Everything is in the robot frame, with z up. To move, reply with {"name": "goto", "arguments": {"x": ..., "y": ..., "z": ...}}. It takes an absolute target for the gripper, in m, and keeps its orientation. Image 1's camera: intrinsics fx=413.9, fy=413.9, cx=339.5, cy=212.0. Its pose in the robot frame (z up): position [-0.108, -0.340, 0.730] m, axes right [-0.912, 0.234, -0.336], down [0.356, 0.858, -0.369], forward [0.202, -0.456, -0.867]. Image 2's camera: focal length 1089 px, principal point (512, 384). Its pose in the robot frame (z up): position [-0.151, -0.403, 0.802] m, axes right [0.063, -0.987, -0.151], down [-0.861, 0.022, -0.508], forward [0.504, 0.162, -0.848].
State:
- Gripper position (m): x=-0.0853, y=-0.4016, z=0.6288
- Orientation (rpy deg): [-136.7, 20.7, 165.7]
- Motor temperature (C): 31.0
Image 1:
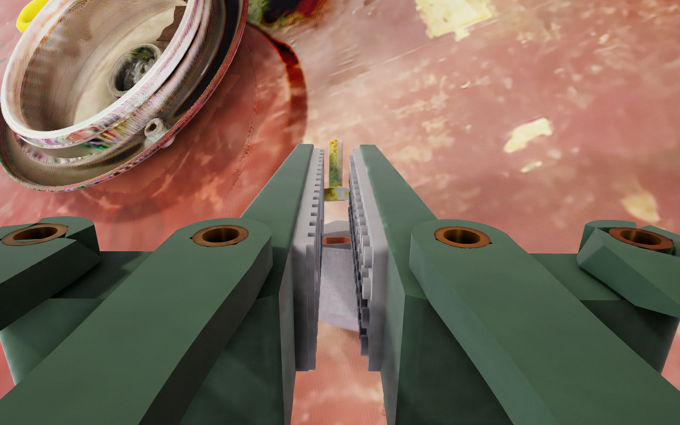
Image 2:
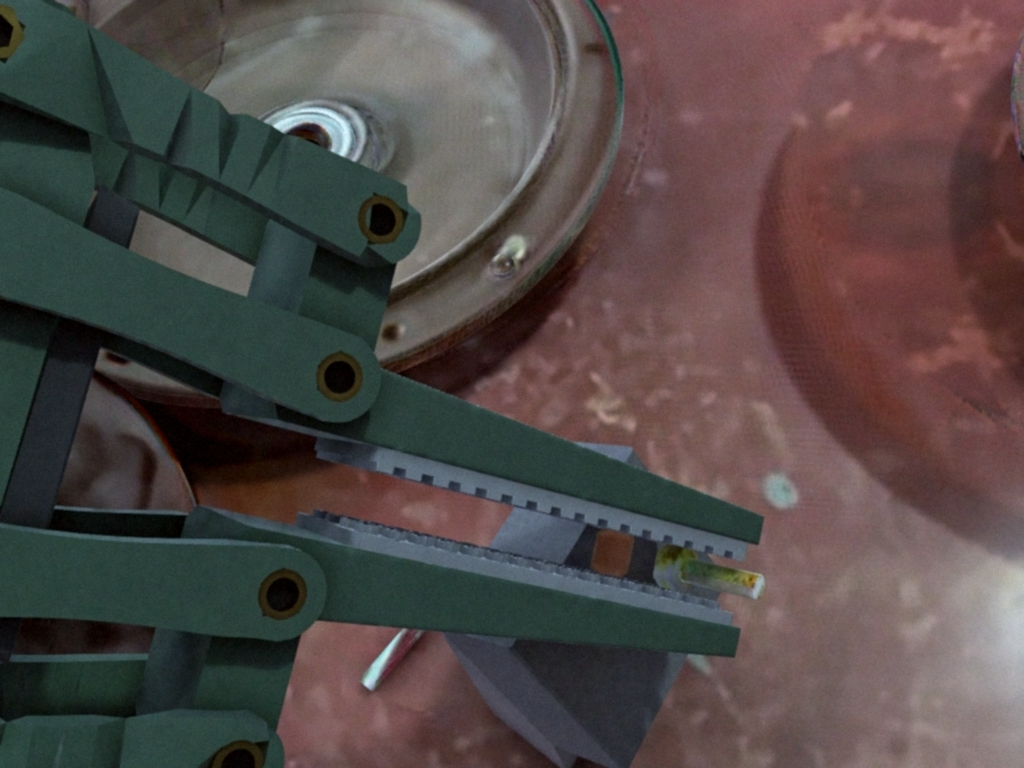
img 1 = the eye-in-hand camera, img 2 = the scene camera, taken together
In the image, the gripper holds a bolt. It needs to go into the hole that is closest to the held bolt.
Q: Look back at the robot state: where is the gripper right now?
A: x=-0.0853, y=-0.4016, z=0.6288

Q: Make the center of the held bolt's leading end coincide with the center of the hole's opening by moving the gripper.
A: {"name": "goto", "arguments": {"x": -0.0811, "y": -0.3922, "z": 0.6236}}
